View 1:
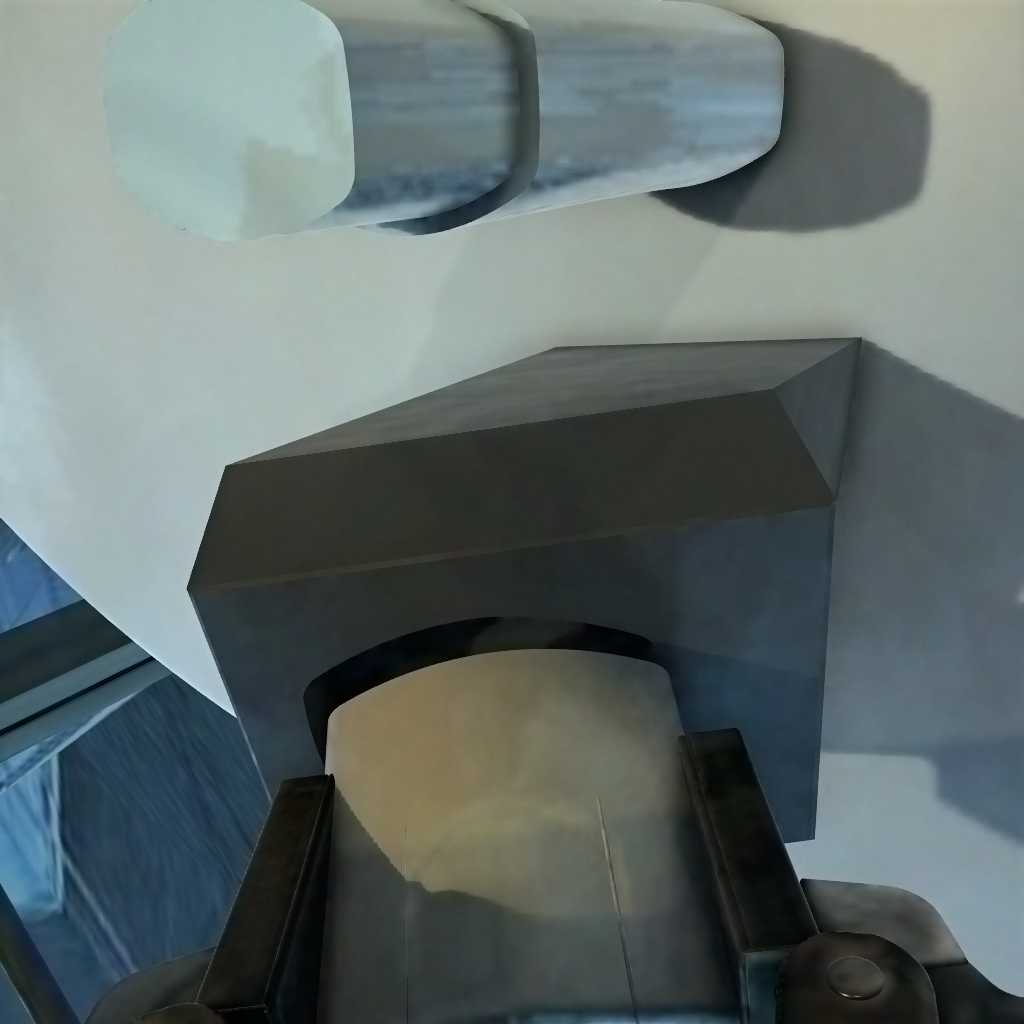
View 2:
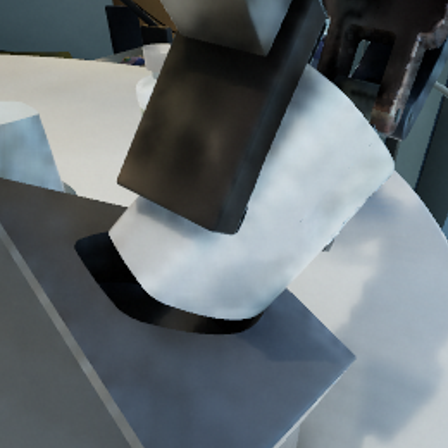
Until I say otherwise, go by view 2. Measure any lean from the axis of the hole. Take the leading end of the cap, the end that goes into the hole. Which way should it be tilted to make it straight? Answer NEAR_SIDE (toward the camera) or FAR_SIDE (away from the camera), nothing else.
NEAR_SIDE
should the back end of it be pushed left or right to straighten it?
left
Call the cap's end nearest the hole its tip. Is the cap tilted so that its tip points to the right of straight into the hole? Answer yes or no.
no
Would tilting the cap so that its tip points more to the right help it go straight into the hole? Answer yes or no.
yes
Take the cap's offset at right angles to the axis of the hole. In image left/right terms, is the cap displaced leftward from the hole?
No
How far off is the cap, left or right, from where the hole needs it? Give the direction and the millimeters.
1 mm right
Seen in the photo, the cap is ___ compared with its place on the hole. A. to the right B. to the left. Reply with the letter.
A
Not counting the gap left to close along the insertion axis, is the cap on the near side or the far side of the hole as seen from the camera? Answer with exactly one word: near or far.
far
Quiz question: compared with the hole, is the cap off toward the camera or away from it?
Away from it
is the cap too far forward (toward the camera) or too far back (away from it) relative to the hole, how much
too far back, 2 mm
